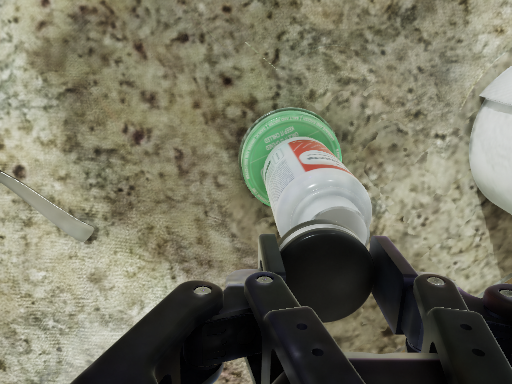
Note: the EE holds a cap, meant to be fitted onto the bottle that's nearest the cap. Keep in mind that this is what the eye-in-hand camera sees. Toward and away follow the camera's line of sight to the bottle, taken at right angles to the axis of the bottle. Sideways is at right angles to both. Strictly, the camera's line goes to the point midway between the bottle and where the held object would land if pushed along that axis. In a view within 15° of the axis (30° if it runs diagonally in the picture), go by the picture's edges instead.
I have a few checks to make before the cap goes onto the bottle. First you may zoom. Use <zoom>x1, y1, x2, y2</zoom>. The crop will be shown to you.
<zoom>200, 140, 420, 360</zoom>
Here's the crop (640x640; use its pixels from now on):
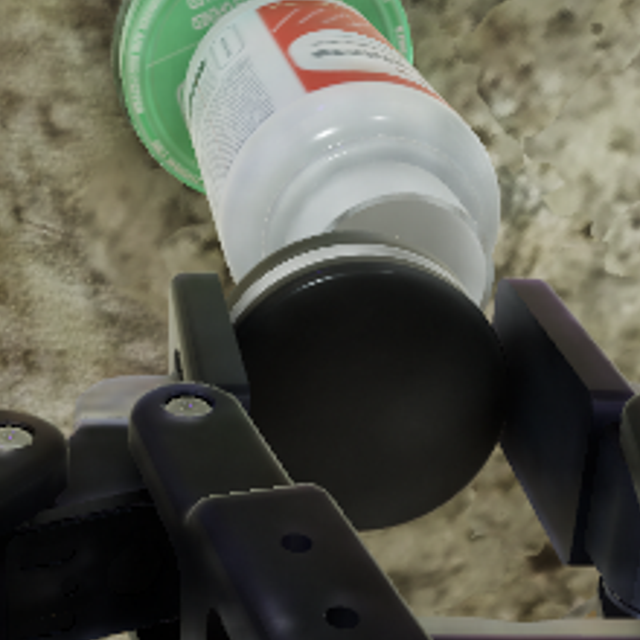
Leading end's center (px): (344, 358)
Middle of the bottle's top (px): (396, 284)
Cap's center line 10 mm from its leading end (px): (357, 391)
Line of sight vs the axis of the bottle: 31 degrees
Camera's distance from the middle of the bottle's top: 19.5 cm
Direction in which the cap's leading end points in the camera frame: [-0.02, -0.28, 0.96]

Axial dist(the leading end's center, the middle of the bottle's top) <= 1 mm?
No
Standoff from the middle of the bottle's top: 0.019 m
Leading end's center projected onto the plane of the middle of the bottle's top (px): (318, 297)

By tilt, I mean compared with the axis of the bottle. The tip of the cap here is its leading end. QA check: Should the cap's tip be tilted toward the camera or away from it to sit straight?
The tip should be tilted 5° toward the camera.

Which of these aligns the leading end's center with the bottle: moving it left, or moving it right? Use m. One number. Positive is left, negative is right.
-0.012

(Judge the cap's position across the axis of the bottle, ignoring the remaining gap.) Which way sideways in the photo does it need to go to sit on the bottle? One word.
right
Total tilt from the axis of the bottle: 5 degrees
